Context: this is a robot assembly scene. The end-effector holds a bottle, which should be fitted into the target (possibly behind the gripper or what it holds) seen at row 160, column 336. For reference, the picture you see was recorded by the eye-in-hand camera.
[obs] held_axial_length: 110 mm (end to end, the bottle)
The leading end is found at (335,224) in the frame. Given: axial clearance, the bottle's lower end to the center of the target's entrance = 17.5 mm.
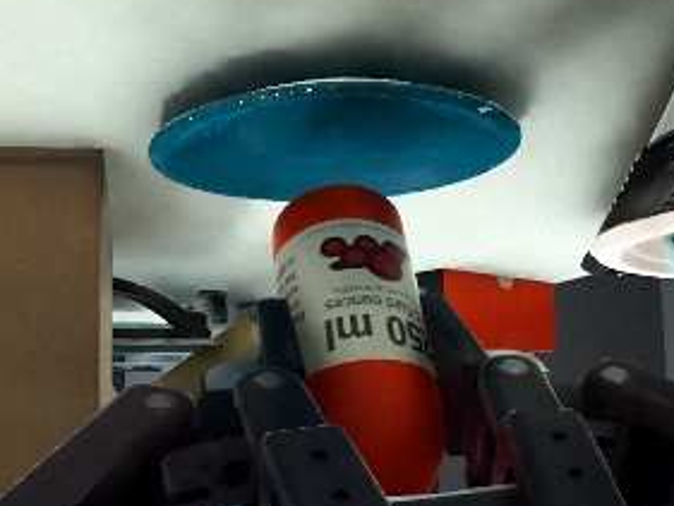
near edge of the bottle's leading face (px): (330,180)
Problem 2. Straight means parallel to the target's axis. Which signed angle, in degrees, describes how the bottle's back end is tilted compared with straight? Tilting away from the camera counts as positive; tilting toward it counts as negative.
-32°
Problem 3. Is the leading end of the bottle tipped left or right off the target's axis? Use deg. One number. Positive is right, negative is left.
-5
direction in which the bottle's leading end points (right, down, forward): [-0.01, -0.73, 0.69]
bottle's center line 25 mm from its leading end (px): (347,300)
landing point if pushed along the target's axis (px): (332,159)
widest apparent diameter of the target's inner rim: 334 px
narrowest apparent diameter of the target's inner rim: 99 px
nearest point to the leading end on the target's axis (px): (339,225)
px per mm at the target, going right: 3.8
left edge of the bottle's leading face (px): (274,231)
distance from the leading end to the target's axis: 0.1 cm
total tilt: 32°
